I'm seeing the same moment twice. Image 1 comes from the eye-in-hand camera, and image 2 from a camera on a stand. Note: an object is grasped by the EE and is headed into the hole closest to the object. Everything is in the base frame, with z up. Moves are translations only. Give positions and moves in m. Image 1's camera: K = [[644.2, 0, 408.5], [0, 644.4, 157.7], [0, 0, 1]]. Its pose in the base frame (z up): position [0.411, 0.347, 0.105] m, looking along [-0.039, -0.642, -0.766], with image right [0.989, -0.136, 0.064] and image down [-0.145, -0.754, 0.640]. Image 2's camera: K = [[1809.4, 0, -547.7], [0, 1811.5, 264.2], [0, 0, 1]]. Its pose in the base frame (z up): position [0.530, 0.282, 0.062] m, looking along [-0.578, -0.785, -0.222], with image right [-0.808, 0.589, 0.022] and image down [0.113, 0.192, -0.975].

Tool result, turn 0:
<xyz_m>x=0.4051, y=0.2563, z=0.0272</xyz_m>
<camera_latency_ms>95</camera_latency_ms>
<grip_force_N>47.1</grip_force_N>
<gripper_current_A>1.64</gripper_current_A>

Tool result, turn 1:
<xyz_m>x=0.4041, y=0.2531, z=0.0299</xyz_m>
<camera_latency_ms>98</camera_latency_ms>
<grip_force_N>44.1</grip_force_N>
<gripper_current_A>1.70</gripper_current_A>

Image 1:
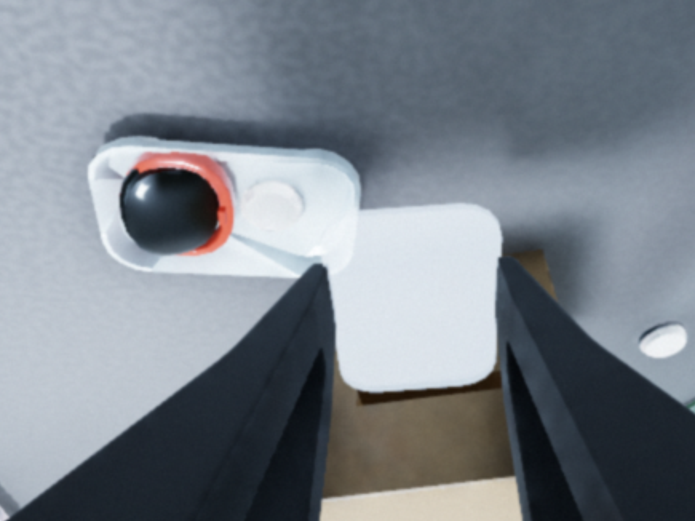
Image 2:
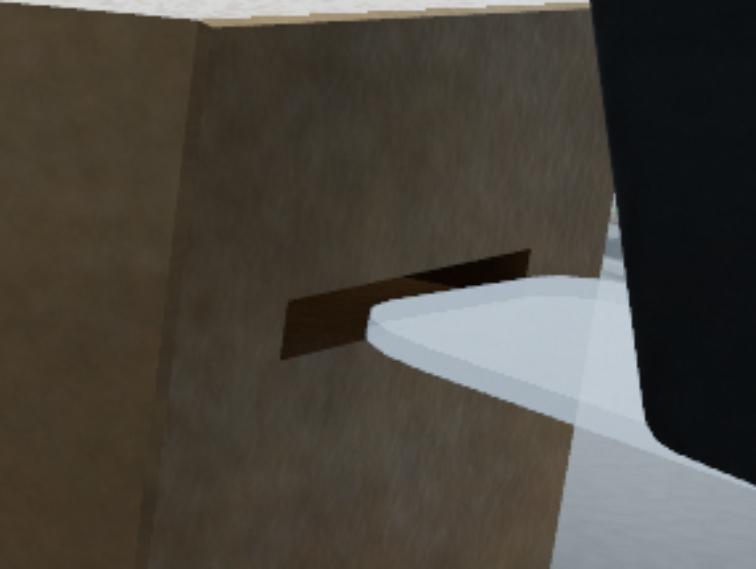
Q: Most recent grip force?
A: 44.1 N
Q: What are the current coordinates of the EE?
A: x=0.4041, y=0.2531, z=0.0299
